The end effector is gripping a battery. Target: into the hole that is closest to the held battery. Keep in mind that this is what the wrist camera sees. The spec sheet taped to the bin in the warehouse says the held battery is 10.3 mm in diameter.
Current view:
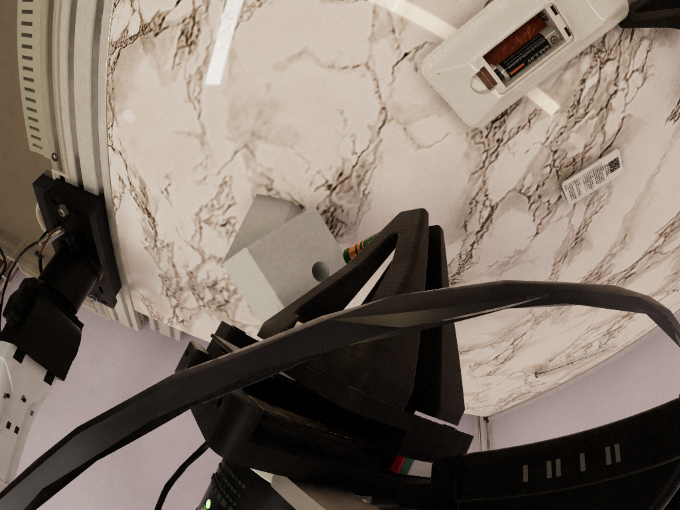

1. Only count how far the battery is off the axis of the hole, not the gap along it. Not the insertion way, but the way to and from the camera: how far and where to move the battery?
2 mm farther from the camera
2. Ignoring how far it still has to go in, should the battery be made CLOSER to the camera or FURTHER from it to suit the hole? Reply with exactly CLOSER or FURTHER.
FURTHER
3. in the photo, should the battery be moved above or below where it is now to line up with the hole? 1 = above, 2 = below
2
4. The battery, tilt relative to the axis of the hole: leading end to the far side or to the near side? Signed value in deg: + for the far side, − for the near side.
-11
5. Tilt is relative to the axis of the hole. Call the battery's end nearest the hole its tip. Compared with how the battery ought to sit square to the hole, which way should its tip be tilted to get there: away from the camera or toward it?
Away from the camera
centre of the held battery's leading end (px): [348, 258]
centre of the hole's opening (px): [320, 271]
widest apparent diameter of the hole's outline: 21 px
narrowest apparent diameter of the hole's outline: 17 px
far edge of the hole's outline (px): [328, 268]
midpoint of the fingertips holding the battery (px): [422, 219]
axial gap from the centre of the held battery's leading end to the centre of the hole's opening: 29 mm
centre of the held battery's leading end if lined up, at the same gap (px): [352, 260]
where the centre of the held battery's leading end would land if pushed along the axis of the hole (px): [317, 270]
